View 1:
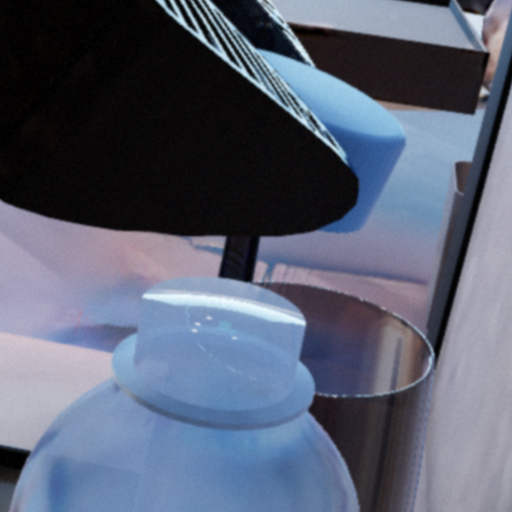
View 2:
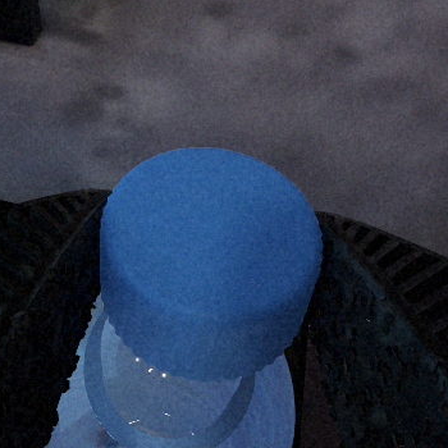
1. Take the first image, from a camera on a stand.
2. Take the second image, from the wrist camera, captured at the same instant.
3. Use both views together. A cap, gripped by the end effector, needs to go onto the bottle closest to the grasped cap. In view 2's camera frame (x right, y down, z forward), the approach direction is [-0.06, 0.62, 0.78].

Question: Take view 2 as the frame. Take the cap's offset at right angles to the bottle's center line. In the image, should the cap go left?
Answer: Yes

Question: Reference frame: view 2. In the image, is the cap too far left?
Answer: No

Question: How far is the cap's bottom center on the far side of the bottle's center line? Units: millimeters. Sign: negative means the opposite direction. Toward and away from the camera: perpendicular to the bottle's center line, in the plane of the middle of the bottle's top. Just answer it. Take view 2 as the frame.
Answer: 3

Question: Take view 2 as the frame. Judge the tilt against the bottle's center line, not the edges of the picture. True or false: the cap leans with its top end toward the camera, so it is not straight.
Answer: False

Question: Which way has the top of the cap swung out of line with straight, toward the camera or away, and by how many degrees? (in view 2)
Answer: Away from the camera, 13.7°
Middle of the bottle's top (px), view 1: (223, 311)
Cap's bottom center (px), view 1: (268, 179)
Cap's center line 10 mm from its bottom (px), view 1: (297, 115)
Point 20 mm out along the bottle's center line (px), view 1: (245, 187)
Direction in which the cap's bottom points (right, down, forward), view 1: [-0.35, 0.81, 0.48]
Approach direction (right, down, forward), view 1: [-0.11, 0.86, 0.50]
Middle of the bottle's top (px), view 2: (173, 345)
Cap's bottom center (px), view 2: (202, 281)
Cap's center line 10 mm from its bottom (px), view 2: (209, 238)
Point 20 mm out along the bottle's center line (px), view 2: (182, 305)
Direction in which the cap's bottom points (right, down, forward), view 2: [-0.07, 0.79, 0.61]
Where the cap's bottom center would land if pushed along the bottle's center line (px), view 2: (190, 329)
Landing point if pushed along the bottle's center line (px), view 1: (242, 321)

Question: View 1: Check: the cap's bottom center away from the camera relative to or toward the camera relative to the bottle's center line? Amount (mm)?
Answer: 2 mm toward

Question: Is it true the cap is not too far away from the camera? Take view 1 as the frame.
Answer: Yes
